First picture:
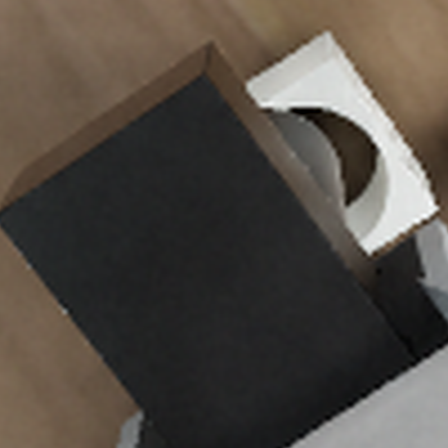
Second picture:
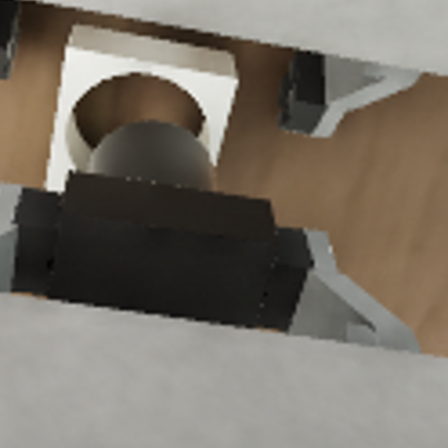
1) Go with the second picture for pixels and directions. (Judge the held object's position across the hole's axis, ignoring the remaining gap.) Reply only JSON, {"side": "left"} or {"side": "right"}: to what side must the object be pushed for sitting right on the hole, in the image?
{"side": "left"}

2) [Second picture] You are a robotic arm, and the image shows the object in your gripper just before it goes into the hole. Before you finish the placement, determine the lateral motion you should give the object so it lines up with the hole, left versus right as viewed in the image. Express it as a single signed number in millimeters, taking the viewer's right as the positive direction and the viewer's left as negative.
-4.6 mm

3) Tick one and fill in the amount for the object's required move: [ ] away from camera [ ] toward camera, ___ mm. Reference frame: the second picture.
Toward camera, 9.5 mm

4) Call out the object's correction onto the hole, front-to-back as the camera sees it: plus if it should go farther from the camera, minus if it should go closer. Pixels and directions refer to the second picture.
-9.5 mm
